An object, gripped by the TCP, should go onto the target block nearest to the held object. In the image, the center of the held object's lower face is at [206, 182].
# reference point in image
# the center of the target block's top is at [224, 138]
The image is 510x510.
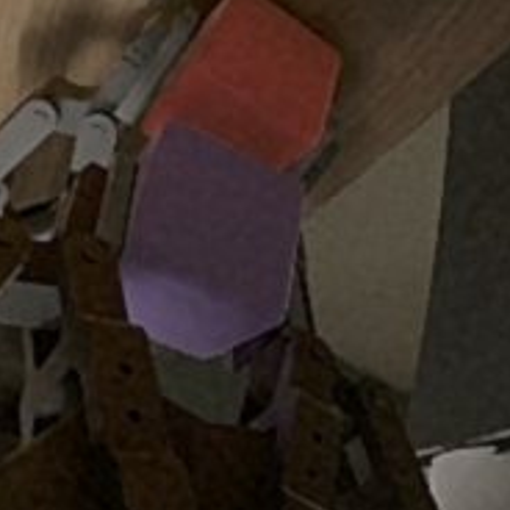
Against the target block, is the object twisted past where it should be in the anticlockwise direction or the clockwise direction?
anticlockwise
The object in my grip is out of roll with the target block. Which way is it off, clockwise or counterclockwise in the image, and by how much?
Counterclockwise, by 3°.
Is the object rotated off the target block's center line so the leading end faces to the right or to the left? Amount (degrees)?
Left, 6°
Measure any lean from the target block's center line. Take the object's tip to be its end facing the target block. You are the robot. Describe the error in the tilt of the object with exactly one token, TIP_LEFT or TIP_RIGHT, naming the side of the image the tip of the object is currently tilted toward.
TIP_LEFT
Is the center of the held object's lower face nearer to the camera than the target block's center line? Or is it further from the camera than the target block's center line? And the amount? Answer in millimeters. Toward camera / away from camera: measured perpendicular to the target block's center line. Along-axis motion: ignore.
Nearer, 0.1 mm
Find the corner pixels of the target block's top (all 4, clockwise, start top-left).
[200, 63], [319, 145], [242, 200], [138, 133]
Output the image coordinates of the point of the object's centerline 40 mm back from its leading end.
[173, 312]
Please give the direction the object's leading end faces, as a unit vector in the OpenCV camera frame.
[0.24, -0.82, 0.51]
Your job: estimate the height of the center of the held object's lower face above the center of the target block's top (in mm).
17.3 mm
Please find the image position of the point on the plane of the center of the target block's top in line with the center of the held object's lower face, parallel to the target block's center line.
[224, 138]
